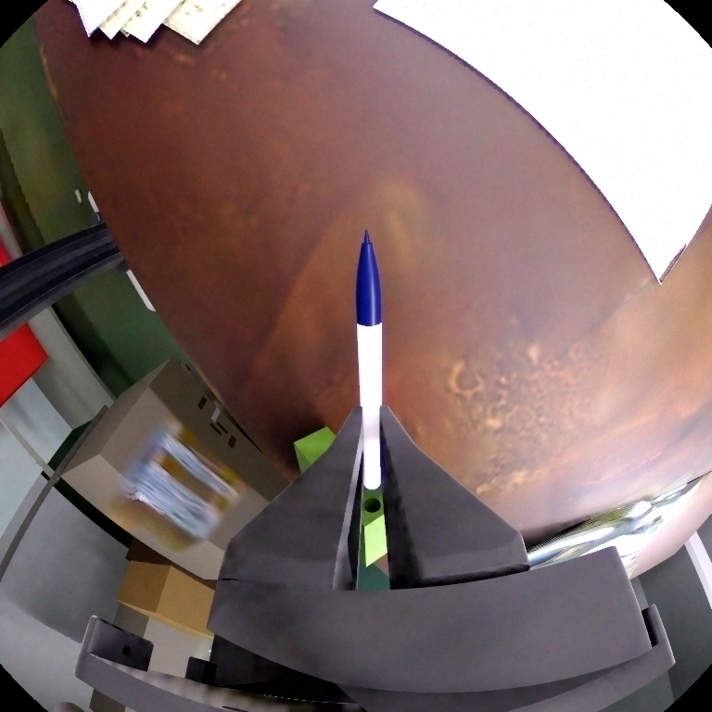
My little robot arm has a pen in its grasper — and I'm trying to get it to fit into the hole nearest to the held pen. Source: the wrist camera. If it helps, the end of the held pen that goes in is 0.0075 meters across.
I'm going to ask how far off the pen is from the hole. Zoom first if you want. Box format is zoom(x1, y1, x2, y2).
zoom(340, 430, 440, 530)
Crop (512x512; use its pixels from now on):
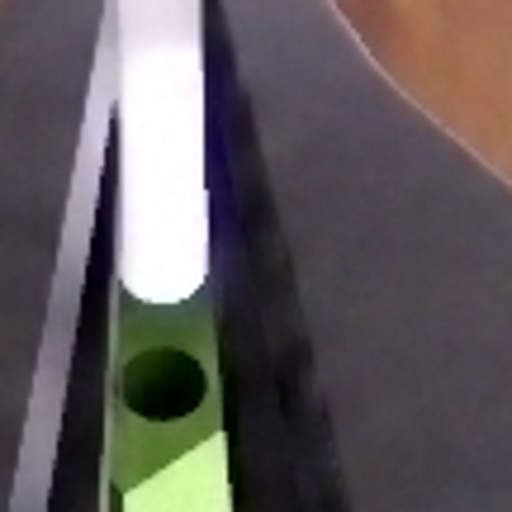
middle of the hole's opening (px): (162, 383)
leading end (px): (162, 268)
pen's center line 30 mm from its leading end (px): (159, 35)
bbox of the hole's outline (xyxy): [117, 347, 207, 421]
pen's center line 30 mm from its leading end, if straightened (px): (159, 40)
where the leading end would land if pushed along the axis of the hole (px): (163, 357)

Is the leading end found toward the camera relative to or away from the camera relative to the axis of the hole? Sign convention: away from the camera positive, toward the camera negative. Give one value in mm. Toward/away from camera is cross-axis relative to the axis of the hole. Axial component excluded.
3.1

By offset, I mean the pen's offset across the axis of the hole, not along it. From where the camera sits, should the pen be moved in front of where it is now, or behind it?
in front

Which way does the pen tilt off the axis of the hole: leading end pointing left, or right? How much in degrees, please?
0°
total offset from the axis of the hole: 3.1 mm
